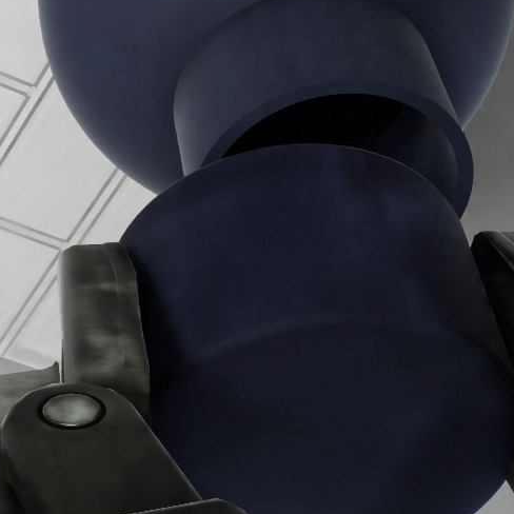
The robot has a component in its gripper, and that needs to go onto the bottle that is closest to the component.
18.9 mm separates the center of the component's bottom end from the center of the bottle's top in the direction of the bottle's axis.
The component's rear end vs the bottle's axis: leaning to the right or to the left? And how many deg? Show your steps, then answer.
Leading end at (283, 278)
20 mm back along its center line: (311, 407)
If it were straight, that would be at (314, 404)
The difference has a component of 3.6 px to the left
At about 9.36 px/mm, that's 3.6 / 9.36 = 0.4 mm
Its rear end leans asin(0.4 / 20) = 1° that way, so its leading end points to the right
So: 1 deg left
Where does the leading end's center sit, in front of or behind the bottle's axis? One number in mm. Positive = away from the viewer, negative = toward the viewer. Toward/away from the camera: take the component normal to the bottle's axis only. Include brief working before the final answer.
Leading end at (283, 278), bottle at (331, 195)
Gap along the axis ≈ 18.9 mm
Pushed straight on, it lands at (259, 178)
Its miss has a component of 35.2 px toward the viewer
Scale that way ≈ 5.88 px/mm
Offset = 35.2 / 5.88 = 6.0 mm
So: -6.0
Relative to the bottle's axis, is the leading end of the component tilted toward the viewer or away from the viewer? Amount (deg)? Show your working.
If it were straight, the component would be seen about 44° from end-on
It's seen about 45° from end-on
Its rear end leans 45 - 44 = 1° away from the viewer, so its leading end points toward the viewer
So: 1 deg toward
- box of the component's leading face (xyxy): [105, 139, 465, 398]
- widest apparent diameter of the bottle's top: 287 px
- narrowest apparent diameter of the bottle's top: 211 px
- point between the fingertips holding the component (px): (291, 308)
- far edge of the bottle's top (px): (355, 293)
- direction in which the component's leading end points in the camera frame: [-0.02, -0.67, 0.75]
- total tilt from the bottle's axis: 1 deg
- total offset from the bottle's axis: 10.2 mm
